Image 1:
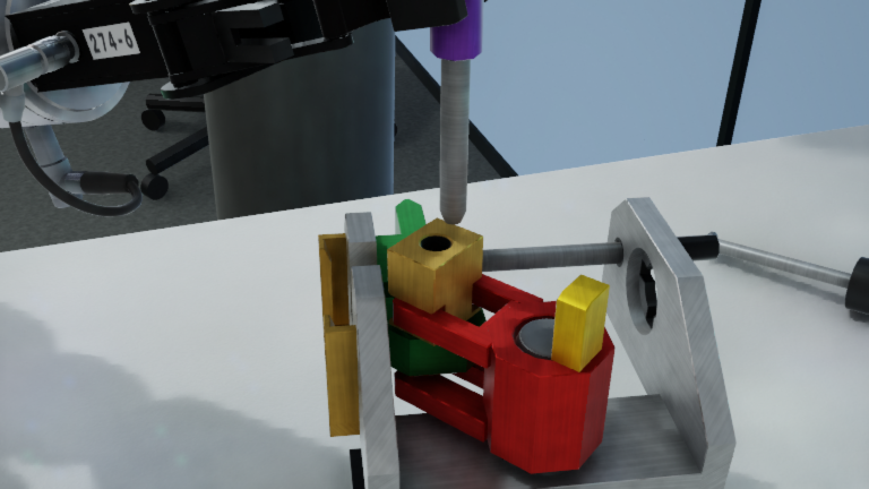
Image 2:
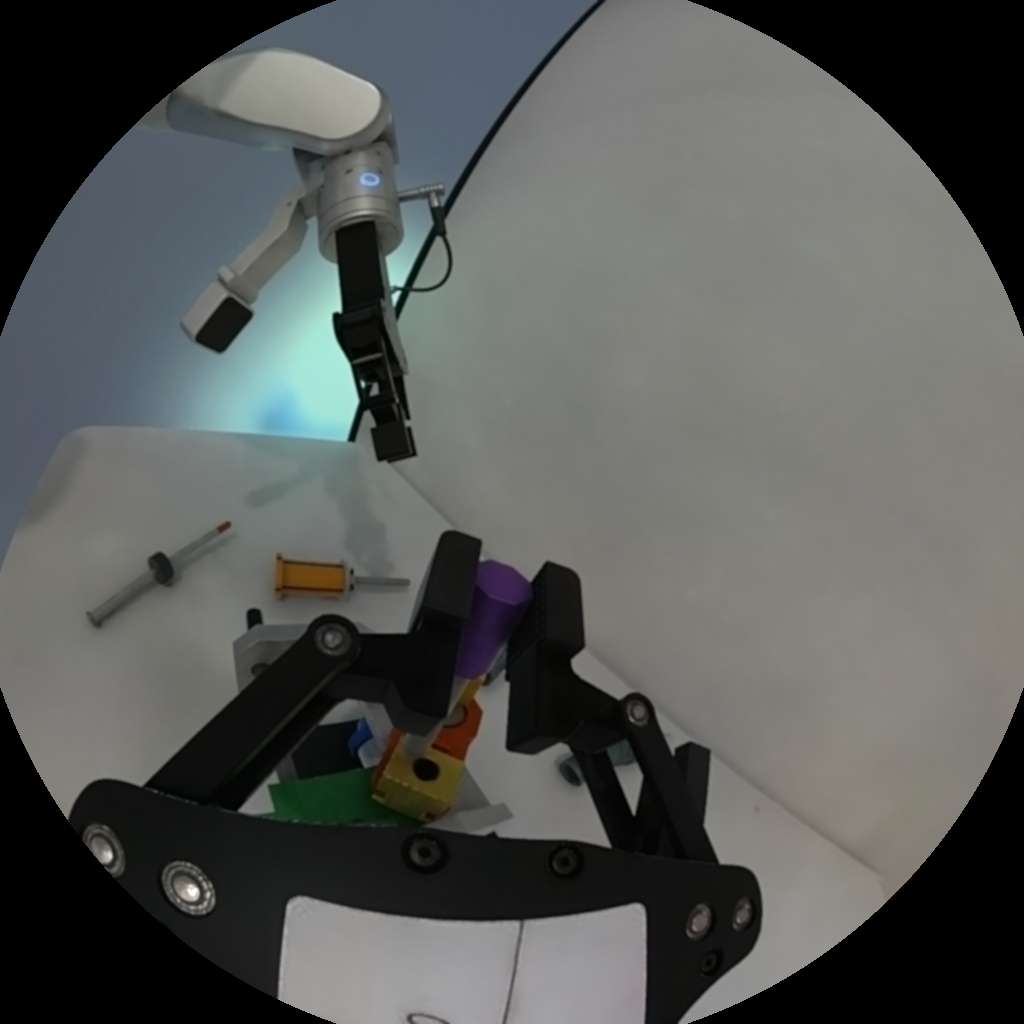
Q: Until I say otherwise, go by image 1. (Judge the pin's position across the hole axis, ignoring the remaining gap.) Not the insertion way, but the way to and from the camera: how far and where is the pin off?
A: 4.7 mm too far from the camera
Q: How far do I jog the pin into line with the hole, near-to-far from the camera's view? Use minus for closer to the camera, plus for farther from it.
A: -4.7 mm
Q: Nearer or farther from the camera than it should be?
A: farther
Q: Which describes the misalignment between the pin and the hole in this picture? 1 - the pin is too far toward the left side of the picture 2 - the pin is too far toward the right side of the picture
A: 2
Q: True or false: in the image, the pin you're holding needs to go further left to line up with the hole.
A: True
